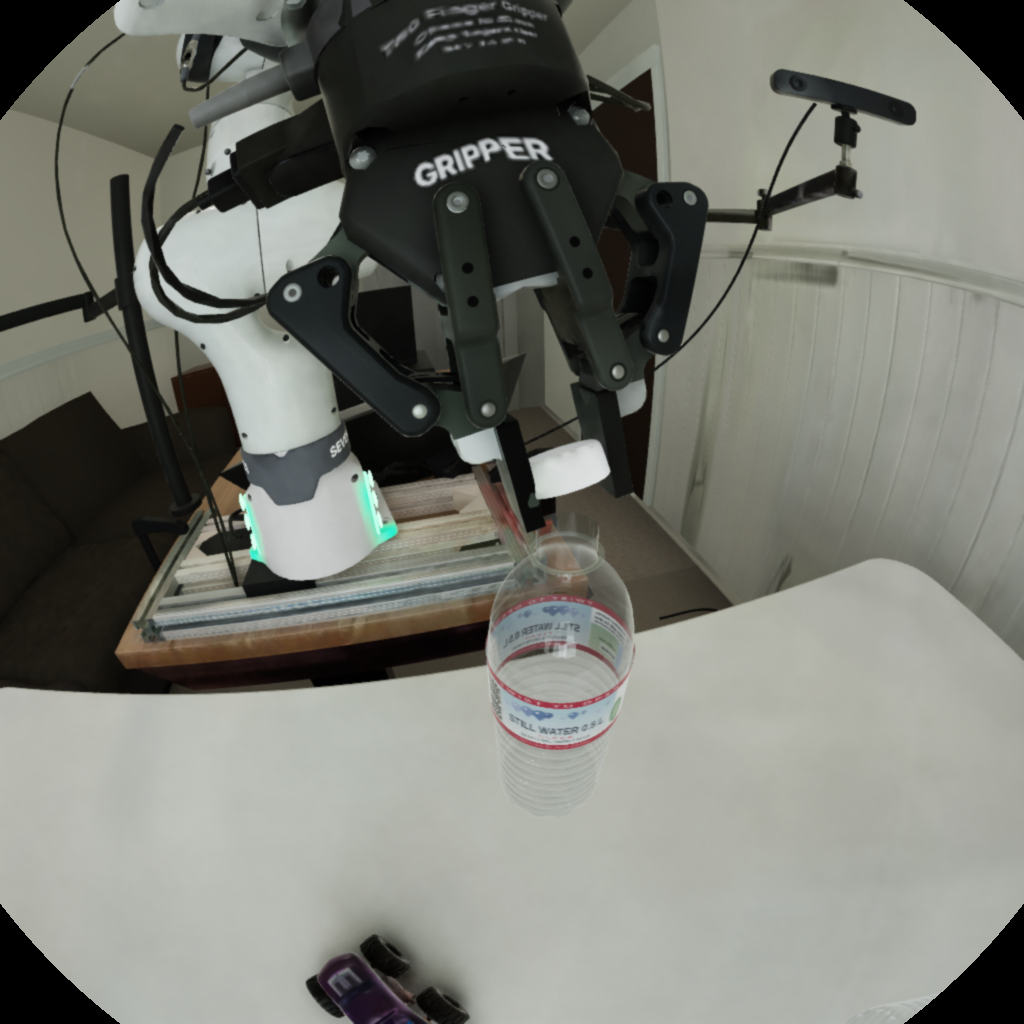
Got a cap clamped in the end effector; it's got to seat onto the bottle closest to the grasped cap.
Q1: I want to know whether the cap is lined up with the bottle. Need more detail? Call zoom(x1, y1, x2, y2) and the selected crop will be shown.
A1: zoom(500, 420, 650, 570)
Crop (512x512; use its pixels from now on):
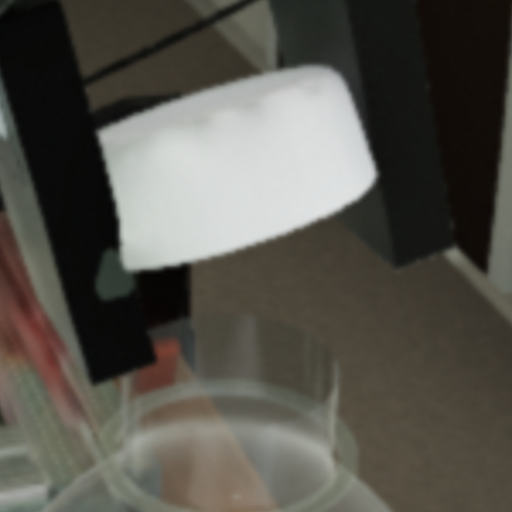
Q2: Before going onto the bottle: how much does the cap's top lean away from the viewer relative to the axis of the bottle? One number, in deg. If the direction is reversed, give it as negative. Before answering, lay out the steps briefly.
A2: If it were straight, the cap would be seen about 64° from end-on
It's seen about 79° from end-on
Its top leans 79 - 64 = 15° away from the viewer, so its leading end points toward the viewer
Answer: 15
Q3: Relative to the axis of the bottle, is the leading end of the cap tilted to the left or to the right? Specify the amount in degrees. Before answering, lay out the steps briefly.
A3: Leading end at [237, 219]
10 mm back along its center line: [206, 121]
If it were straight, that would be at [240, 124]
The difference has a component of 33.9 px to the left
At about 10.5 px/mm, that's 33.9 / 10.5 = 3.2 mm
Its top leans asin(3.2 / 10) = 19° that way, so its leading end points to the right
Answer: 19° right
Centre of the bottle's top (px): [230, 367]
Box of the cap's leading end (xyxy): [100, 170, 377, 272]
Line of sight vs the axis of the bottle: 58°
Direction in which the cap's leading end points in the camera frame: [0.32, 0.93, 0.20]
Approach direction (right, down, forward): [0.03, 0.87, 0.49]
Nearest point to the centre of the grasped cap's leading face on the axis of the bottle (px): [235, 217]
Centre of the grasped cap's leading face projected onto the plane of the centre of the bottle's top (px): [233, 369]
